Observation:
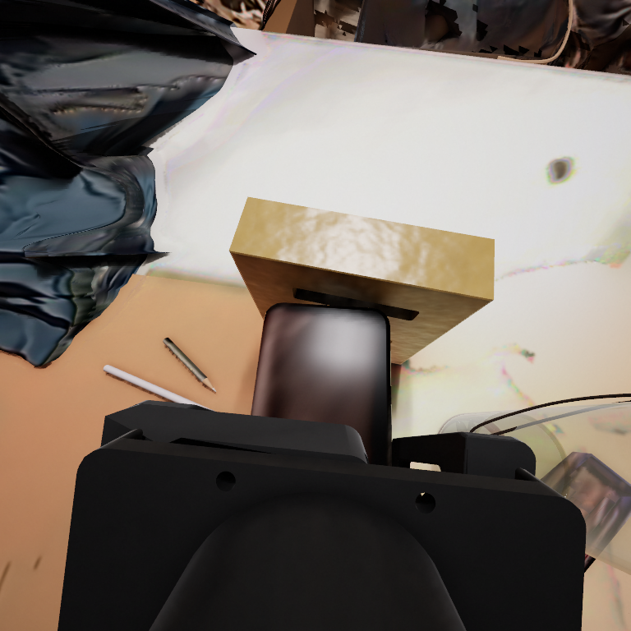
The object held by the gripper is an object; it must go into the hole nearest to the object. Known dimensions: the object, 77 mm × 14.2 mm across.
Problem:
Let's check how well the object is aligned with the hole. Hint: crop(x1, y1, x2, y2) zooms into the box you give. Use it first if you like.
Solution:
crop(170, 190, 510, 530)
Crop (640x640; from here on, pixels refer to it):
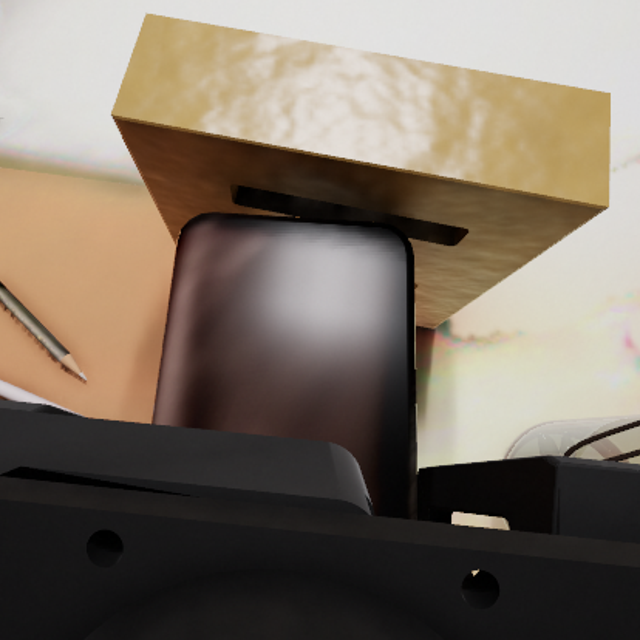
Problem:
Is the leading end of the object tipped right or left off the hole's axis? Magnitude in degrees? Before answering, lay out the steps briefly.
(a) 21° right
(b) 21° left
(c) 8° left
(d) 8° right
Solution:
Leading end at (296, 222)
50 mm back along its center line: (286, 373)
If it were straight, that would be at (265, 370)
The difference has a component of 21.6 px right
At about 3.24 px/mm, that's 21.6 / 3.24 = 6.7 mm
Its back end leans asin(6.7 / 50) = 8° that way, so its leading end points left
Final answer: c
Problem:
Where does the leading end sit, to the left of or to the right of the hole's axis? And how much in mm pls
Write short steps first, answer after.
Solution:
Leading end at (296, 222), hole at (345, 216)
Gap along the axis ≈ 6.7 mm
Pushed straight in, it lands at (299, 205)
Its miss has a component of 46.8 px left
Scale that way ≈ 2.92 px/mm
Offset = 46.8 / 2.92 = 16.0 mm
Final answer: Left, 16.0 mm
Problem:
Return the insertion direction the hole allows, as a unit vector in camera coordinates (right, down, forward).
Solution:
[0.20, -0.92, 0.33]
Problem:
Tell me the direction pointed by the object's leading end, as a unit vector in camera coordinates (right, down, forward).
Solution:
[0.07, -0.94, 0.35]
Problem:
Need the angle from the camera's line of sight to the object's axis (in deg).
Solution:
68°
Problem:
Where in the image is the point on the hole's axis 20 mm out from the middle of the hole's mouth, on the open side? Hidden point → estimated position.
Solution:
(335, 270)
